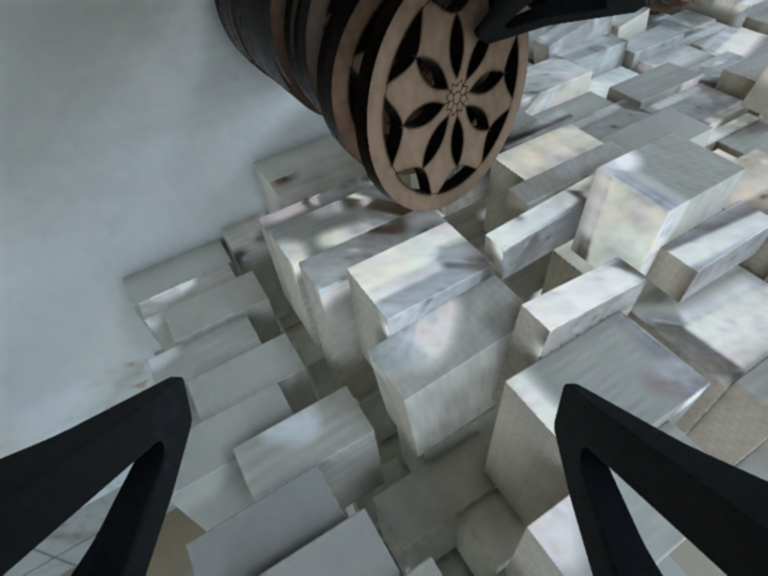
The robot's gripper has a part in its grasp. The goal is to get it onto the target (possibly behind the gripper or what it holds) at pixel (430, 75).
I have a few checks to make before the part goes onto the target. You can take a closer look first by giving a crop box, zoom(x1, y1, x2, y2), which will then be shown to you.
zoom(210, 0, 650, 440)
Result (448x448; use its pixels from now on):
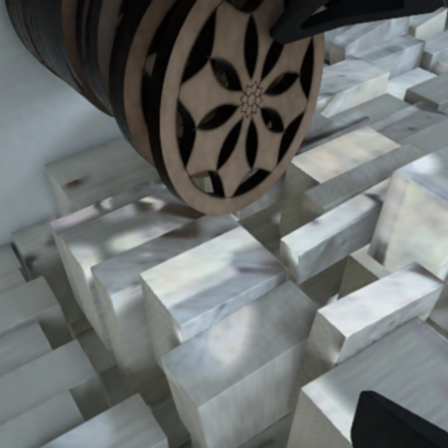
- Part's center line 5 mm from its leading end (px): (245, 98)
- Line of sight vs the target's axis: 42°
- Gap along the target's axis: 25 mm
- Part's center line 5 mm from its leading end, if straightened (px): (243, 99)
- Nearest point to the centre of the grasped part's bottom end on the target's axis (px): (249, 92)
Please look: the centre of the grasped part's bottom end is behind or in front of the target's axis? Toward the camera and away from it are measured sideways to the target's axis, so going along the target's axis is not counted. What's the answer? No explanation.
In front
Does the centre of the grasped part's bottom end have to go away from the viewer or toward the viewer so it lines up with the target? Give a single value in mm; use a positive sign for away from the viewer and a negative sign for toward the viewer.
+6
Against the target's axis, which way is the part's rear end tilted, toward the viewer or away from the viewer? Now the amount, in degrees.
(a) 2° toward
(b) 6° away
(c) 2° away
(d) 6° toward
b
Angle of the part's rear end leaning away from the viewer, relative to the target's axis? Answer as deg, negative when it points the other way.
+6
